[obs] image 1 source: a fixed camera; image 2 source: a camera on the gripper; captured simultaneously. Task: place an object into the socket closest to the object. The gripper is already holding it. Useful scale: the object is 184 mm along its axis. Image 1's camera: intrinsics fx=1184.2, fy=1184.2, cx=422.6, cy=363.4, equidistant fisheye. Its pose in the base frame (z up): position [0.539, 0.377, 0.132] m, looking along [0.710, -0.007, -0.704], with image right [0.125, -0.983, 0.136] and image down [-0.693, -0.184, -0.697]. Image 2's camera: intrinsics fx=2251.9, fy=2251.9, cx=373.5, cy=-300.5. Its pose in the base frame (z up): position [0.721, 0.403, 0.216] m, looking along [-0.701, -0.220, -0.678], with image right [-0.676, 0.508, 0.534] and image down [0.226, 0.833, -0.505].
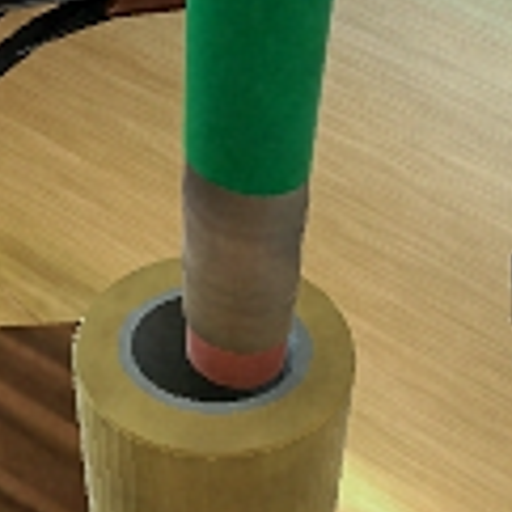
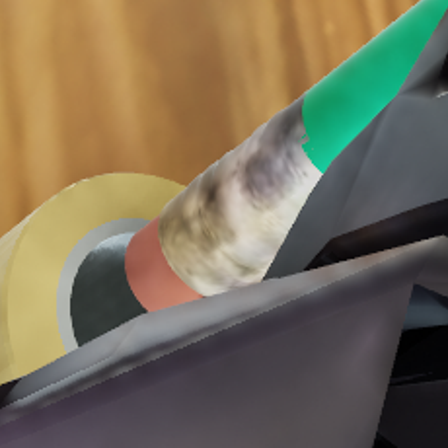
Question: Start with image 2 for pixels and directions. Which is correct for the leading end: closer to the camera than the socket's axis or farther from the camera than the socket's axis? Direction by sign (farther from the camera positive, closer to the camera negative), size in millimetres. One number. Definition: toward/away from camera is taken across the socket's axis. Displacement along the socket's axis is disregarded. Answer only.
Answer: 2
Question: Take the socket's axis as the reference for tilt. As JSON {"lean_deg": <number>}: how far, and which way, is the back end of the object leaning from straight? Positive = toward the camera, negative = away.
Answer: {"lean_deg": -8}
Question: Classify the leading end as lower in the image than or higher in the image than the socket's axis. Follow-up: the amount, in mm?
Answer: Higher, 2 mm
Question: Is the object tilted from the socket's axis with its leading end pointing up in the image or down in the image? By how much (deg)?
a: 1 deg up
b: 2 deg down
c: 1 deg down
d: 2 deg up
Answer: b
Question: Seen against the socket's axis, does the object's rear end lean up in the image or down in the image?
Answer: Up
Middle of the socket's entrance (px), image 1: (214, 344)
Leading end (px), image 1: (235, 357)
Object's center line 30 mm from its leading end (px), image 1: (256, 107)
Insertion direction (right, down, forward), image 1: [-0.14, 0.70, 0.70]
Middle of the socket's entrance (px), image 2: (151, 323)
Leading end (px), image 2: (162, 280)
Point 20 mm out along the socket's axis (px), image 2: (274, 239)
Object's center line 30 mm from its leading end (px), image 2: (378, 109)
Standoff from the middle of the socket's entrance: 1 mm
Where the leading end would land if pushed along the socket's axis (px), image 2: (156, 284)
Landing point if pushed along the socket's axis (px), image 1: (235, 366)
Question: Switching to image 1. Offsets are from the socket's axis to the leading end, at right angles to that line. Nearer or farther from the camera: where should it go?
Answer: farther
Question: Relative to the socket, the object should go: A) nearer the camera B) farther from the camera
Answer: B
